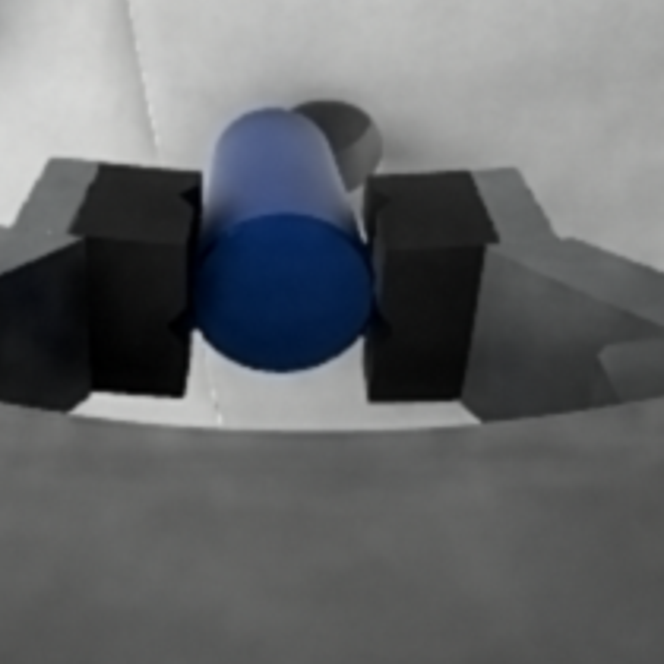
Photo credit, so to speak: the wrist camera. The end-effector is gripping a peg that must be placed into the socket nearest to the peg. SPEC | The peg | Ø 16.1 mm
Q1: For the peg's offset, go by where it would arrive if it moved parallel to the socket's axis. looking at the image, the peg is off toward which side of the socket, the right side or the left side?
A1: the left side
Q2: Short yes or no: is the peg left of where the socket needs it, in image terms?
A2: Yes
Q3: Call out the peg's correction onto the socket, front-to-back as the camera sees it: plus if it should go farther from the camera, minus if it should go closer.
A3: +1.8 mm
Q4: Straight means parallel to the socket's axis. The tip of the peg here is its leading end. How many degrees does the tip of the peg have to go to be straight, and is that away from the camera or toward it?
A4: 16°, toward the camera
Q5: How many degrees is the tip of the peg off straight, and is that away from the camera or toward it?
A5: 16°, away from the camera
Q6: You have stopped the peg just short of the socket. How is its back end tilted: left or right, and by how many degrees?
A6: Right, 2°
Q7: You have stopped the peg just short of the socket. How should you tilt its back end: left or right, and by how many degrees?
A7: Left, 2°
